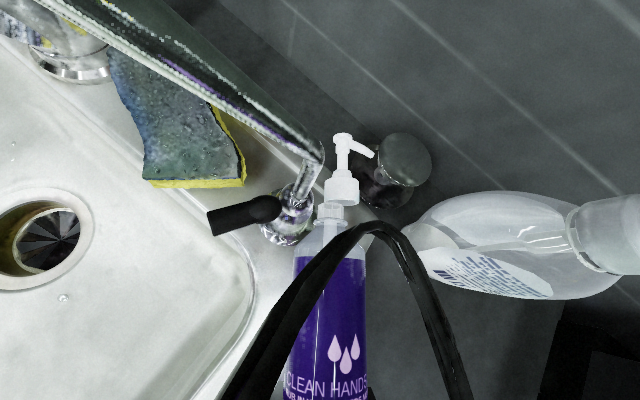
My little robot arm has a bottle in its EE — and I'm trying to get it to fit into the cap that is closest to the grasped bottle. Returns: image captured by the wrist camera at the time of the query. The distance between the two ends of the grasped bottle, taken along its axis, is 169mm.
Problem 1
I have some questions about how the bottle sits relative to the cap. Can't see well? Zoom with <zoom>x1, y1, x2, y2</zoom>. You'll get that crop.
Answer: <zoom>280, 170, 380, 270</zoom>
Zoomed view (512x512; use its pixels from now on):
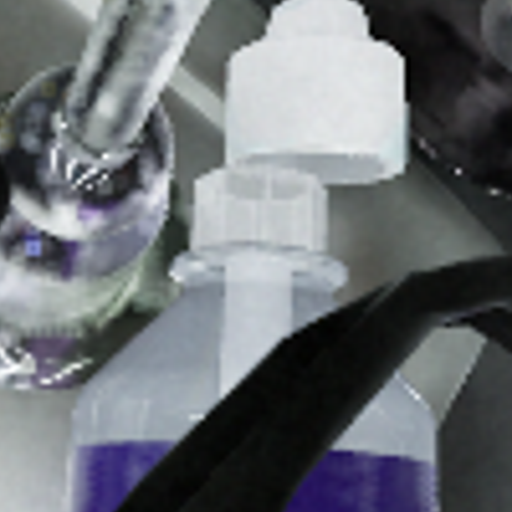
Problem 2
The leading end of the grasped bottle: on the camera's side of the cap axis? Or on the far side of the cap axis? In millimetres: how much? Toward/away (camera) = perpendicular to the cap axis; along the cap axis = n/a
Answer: Hard to tell from this view: probably between 0.0 mm and 14.0 mm to the far side. I'd look again from closer, or from another side.
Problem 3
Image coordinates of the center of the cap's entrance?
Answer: [314, 166]
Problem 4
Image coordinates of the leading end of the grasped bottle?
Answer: [260, 185]
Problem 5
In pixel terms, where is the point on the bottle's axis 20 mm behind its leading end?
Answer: [256, 325]
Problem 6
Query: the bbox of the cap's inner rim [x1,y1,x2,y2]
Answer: [241, 150, 387, 181]
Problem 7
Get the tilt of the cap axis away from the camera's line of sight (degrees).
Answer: 77°
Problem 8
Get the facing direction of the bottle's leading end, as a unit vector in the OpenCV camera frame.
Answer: [0.05, -0.95, 0.32]
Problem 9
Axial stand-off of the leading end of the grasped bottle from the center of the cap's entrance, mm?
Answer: 2.1 mm
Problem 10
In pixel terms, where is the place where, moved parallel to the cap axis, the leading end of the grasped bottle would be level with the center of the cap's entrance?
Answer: [261, 171]
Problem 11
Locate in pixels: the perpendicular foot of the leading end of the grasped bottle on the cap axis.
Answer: [314, 181]
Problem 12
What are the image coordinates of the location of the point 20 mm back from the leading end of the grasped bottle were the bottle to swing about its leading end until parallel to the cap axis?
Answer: [256, 327]
